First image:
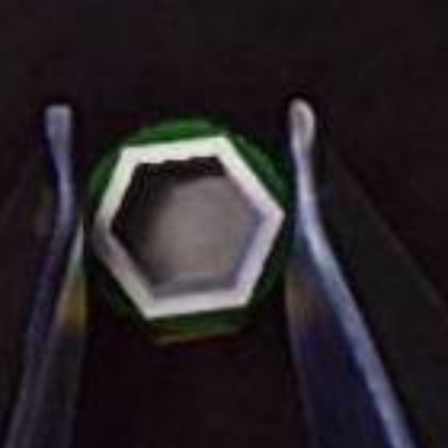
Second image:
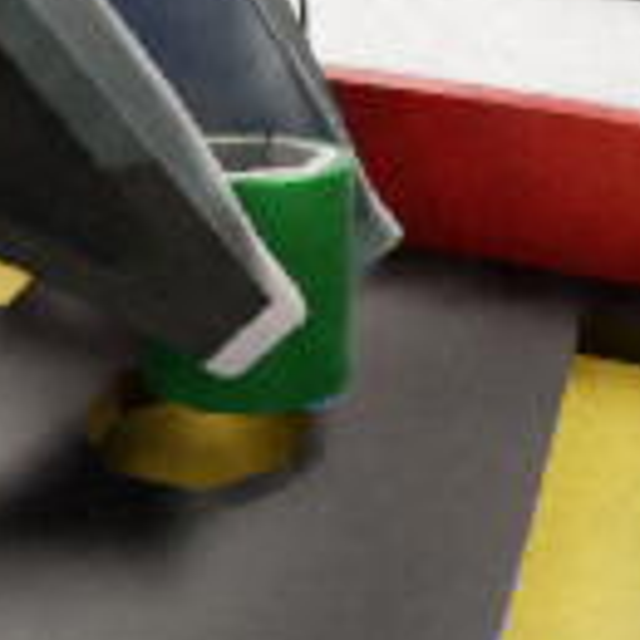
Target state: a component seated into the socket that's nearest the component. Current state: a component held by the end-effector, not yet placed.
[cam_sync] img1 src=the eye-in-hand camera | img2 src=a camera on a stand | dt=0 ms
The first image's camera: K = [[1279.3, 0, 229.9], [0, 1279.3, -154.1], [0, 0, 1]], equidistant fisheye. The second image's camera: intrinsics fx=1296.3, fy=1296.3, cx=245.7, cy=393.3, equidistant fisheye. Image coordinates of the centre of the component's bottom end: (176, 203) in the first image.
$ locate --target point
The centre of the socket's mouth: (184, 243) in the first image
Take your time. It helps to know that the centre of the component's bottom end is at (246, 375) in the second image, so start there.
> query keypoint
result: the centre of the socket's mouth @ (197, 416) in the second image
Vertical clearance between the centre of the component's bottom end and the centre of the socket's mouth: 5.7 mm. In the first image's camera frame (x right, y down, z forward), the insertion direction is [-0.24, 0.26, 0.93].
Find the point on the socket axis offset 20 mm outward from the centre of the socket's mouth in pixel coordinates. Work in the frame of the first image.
(222, 250)
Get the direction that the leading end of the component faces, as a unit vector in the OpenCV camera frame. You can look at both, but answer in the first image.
[-0.08, 0.17, 0.98]
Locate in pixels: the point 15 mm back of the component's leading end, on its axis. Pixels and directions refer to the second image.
(246, 240)
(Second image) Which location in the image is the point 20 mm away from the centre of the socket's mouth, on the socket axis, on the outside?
(193, 255)
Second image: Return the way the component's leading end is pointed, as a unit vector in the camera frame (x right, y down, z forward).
[0.00, 0.92, 0.40]
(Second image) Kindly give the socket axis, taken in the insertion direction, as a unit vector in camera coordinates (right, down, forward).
[0.00, 0.83, 0.56]
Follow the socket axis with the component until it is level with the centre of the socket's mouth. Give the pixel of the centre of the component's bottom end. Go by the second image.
(246, 418)
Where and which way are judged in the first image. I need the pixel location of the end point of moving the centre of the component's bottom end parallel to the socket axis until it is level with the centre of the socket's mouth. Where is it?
(166, 202)
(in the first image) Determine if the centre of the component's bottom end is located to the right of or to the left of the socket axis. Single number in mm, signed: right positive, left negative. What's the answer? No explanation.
-2.2
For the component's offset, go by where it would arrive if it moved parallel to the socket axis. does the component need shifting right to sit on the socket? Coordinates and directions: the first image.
yes
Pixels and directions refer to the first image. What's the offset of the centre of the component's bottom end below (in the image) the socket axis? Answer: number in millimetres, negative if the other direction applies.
-5.0
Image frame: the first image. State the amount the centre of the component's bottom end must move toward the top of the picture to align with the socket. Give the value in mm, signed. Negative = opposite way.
-5.0
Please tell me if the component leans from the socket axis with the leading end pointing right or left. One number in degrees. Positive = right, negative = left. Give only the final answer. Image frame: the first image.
9
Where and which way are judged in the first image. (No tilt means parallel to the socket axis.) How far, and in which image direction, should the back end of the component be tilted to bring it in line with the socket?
9° to the right
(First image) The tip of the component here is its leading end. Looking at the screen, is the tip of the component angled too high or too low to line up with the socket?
Too high
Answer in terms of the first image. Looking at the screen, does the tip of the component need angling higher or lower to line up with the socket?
Lower
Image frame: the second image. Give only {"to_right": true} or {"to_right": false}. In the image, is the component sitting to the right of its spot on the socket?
{"to_right": true}
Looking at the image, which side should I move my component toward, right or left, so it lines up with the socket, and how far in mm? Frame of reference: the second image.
Left, 5.5 mm
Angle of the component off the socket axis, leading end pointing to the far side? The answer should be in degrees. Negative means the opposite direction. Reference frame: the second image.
-11
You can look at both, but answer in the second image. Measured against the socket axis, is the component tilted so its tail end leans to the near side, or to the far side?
Far side
